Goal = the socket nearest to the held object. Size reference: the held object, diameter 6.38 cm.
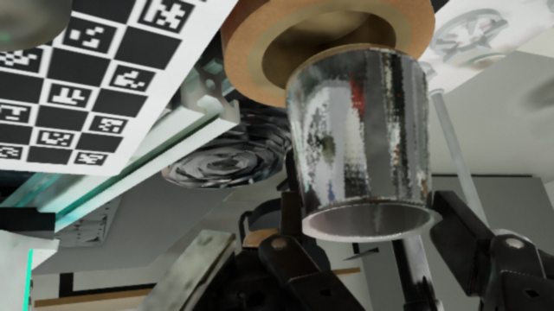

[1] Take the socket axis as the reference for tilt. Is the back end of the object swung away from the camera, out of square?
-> No
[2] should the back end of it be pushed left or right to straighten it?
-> right
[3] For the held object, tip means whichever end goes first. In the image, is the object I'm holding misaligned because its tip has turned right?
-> Yes
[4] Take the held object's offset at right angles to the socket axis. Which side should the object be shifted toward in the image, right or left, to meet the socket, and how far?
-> Left, 8.5 mm
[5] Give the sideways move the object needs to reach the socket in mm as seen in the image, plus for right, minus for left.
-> -8.5 mm
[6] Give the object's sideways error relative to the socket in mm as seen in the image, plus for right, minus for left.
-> +8.5 mm
